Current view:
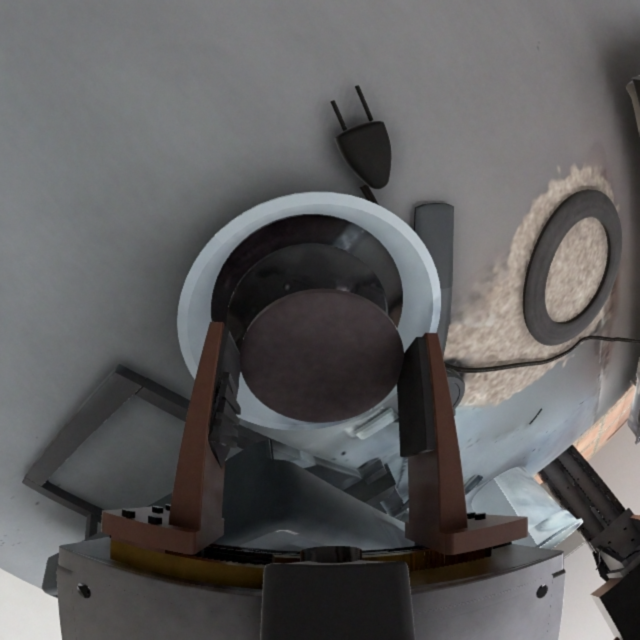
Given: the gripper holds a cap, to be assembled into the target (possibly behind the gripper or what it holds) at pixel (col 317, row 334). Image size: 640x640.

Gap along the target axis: 17.9 mm
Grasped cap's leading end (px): (322, 360)
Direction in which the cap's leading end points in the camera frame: [-0.02, -0.51, 0.86]

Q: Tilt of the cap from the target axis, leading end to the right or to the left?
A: Right

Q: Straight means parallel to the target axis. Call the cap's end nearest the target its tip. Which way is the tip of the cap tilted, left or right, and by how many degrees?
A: Right, 10 degrees
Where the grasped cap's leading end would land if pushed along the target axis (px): (313, 335)
